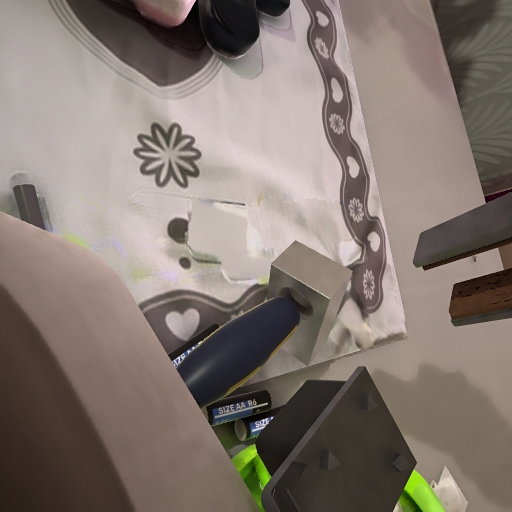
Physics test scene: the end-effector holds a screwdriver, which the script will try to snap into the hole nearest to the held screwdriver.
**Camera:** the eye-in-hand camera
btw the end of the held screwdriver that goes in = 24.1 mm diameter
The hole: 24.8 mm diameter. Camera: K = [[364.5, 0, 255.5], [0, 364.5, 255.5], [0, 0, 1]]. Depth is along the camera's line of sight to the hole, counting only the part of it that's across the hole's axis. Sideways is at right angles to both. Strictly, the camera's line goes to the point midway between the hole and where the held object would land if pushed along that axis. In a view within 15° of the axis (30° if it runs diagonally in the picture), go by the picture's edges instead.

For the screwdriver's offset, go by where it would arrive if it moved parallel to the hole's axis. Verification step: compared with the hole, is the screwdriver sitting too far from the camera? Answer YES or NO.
NO
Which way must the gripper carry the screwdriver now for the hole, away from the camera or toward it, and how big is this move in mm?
Away from the camera, 4.6 mm.
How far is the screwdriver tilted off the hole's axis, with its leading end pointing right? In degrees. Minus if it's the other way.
9
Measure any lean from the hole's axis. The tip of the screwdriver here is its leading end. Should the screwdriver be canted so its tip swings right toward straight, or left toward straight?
Left
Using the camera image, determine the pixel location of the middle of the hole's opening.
(295, 303)
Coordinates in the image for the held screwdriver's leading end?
(288, 310)
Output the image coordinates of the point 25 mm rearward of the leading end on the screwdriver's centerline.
(258, 333)
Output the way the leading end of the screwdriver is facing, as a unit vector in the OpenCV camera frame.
[0.70, -0.43, 0.57]
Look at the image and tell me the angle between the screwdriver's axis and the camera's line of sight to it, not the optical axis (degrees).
56
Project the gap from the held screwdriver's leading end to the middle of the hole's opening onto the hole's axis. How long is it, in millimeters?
9.5 mm
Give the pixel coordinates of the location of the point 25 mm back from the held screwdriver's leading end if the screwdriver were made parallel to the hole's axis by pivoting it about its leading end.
(262, 339)
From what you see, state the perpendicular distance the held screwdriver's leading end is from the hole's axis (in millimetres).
4.6
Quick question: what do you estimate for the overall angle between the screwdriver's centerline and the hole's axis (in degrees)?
9
